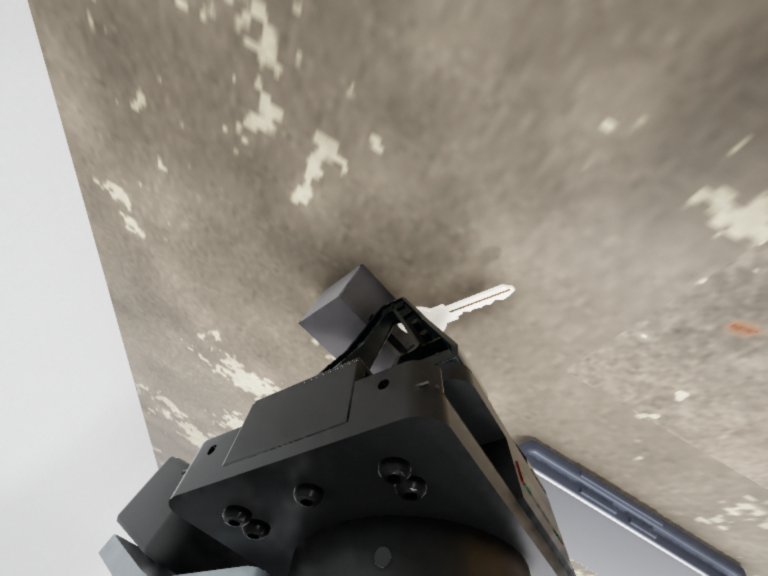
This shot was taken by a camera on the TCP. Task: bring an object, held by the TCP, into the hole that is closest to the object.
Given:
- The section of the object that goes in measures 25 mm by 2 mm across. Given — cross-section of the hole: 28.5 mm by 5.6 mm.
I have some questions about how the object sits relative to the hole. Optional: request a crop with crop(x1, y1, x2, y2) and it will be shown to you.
crop(320, 220, 530, 430)
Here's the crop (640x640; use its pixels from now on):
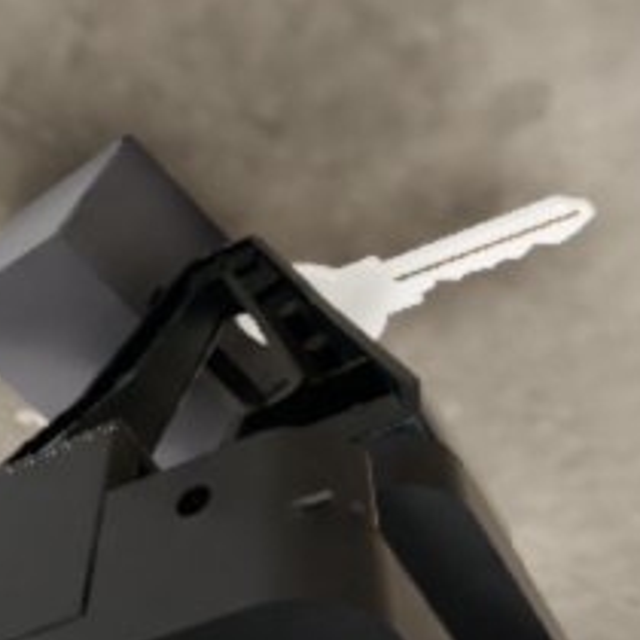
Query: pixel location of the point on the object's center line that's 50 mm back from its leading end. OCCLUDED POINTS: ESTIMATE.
[512, 234]
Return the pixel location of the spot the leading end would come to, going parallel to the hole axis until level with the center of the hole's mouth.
[233, 342]
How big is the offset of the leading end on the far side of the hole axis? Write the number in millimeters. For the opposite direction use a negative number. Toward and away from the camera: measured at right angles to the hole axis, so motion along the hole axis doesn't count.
7.0
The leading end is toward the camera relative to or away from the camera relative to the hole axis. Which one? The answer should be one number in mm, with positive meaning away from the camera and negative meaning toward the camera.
7.0
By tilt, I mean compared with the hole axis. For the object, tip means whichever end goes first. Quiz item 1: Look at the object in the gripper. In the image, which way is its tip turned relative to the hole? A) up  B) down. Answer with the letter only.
A
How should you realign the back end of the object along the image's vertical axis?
Tilt it up
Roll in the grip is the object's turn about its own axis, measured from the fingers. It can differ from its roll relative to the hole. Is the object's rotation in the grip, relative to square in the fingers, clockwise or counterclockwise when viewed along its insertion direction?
Counterclockwise
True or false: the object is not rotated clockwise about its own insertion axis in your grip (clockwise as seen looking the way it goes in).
True
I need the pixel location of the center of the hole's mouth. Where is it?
[208, 352]
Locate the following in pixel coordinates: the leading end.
[252, 333]
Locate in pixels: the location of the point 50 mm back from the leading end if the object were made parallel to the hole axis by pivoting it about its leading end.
[503, 215]
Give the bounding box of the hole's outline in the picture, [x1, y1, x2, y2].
[145, 284, 268, 420]
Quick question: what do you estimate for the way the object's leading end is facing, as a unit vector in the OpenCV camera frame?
[-0.69, 0.36, 0.63]
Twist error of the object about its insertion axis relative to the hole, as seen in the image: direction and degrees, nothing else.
counterclockwise 17°
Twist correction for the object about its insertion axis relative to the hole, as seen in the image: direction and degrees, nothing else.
clockwise 17°
